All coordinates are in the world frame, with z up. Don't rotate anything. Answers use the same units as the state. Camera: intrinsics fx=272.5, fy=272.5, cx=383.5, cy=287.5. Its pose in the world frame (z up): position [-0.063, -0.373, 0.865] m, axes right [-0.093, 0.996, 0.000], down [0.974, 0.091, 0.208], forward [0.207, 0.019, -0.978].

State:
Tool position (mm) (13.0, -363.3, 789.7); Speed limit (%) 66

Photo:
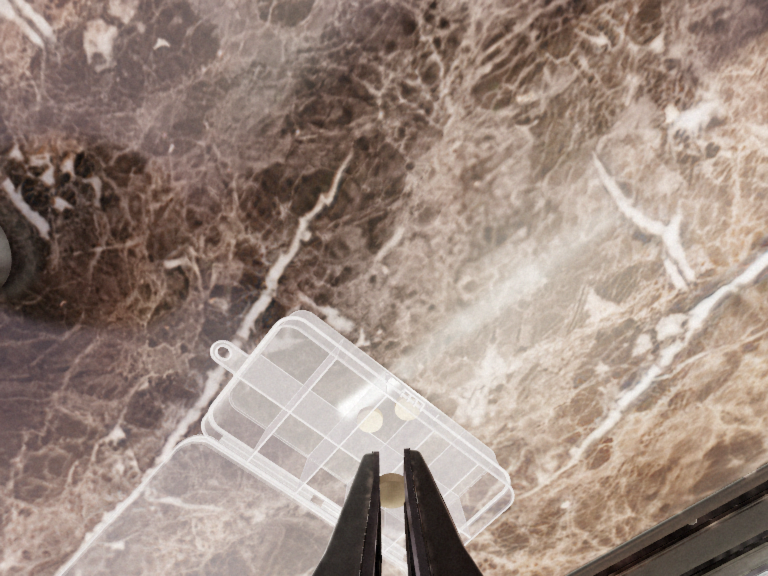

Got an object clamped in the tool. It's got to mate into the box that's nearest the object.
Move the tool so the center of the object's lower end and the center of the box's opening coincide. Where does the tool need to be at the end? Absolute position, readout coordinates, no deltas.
(13.1, -364.8, 770.0)
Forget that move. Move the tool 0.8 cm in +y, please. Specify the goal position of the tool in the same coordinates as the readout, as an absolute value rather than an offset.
(13.0, -355.3, 789.7)
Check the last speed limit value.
66%
